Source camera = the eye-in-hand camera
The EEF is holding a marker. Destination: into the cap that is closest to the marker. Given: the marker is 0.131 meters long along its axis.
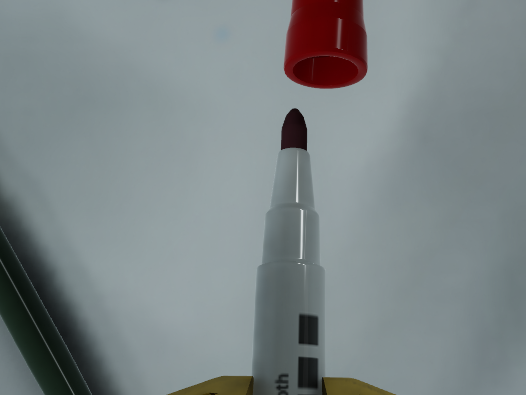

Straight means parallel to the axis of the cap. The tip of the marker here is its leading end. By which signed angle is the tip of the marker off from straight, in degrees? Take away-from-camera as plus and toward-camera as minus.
+5.8°

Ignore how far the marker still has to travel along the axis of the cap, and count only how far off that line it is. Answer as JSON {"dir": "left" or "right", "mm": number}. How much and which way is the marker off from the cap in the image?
{"dir": "left", "mm": 5.0}

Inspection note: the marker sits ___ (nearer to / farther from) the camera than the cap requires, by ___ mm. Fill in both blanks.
Farther from, 8.0 mm

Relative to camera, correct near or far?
Near

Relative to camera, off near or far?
Far
